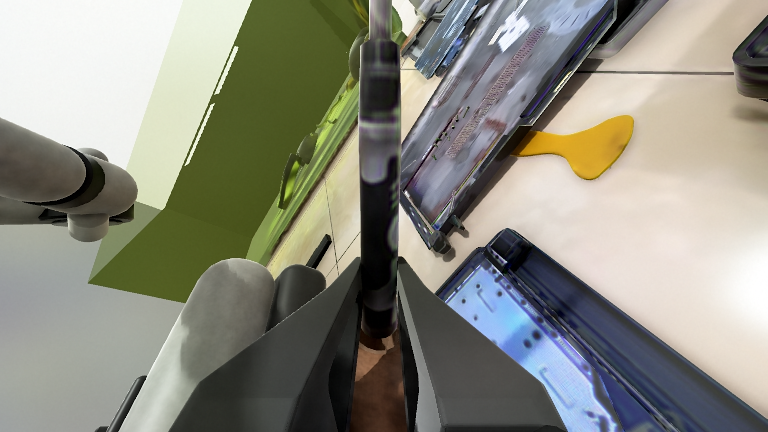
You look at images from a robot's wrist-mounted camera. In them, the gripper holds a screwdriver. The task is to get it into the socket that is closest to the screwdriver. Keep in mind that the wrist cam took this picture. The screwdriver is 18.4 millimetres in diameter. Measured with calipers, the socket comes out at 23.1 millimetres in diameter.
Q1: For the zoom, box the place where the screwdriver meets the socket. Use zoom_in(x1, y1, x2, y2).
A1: zoom_in(250, 230, 440, 420)
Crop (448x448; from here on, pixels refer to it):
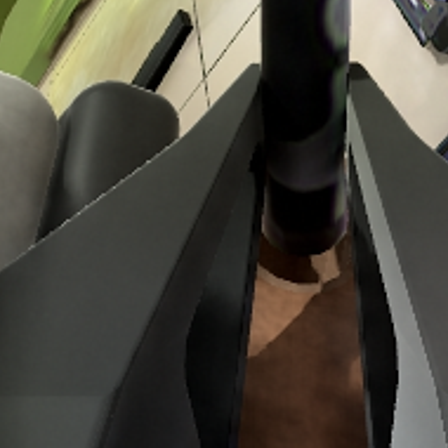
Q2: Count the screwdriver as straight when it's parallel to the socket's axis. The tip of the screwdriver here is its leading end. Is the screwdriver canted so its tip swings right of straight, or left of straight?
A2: Right
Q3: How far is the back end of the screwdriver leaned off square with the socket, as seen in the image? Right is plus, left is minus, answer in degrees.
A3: -8°
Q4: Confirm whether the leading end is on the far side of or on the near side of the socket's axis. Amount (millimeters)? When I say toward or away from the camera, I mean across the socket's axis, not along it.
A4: Near side, 3.8 mm
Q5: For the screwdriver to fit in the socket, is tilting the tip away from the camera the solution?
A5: No
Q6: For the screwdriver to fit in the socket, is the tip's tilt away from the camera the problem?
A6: Yes
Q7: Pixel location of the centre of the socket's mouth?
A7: [300, 241]
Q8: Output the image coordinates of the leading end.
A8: [304, 223]
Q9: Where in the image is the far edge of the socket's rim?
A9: [307, 207]
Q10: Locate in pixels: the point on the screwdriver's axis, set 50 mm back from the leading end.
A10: [304, 21]
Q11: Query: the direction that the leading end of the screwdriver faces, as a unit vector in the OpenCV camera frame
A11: [-0.01, 0.91, 0.42]
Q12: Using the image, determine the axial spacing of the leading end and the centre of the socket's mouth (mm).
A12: 8.2 mm
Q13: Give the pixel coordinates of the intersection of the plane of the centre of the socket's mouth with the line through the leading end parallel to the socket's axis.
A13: [298, 254]
